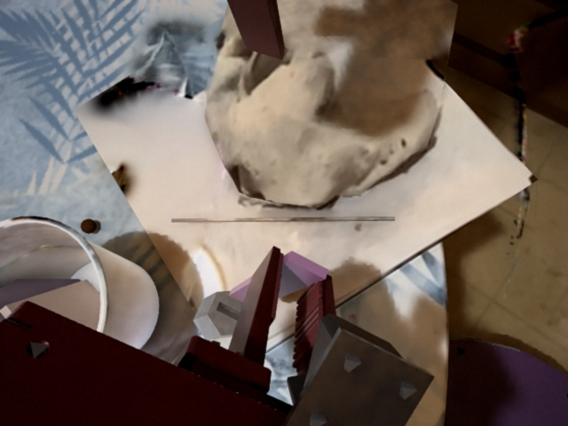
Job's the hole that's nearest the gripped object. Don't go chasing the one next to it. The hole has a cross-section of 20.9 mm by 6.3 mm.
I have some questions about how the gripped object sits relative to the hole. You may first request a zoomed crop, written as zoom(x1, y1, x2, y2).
zoom(180, 250, 280, 350)
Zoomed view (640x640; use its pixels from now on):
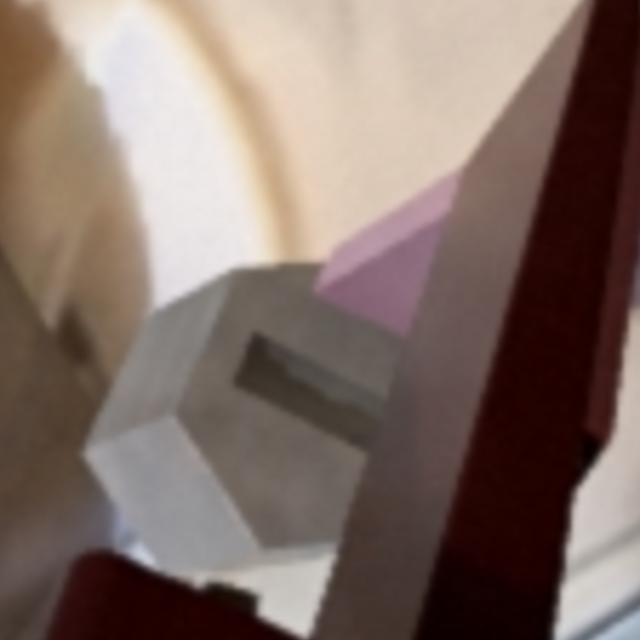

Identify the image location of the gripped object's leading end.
[406, 310]

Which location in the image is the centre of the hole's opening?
[326, 400]

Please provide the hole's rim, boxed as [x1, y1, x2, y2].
[230, 331, 418, 468]

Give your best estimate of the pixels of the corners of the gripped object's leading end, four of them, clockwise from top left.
[331, 249], [497, 327], [480, 372], [312, 293]

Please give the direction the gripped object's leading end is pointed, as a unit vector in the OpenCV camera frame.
[-0.38, 0.33, 0.87]

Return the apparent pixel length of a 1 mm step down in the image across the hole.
9.3

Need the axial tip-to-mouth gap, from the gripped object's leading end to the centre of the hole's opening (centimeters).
2.03 cm

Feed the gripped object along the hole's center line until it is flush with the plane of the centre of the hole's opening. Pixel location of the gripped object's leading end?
[337, 340]

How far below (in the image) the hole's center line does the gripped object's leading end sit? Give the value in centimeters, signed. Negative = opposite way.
-0.55

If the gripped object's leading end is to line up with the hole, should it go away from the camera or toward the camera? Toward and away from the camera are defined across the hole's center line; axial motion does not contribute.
Toward

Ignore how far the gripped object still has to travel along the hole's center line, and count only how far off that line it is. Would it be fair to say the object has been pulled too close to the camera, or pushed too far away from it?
pushed
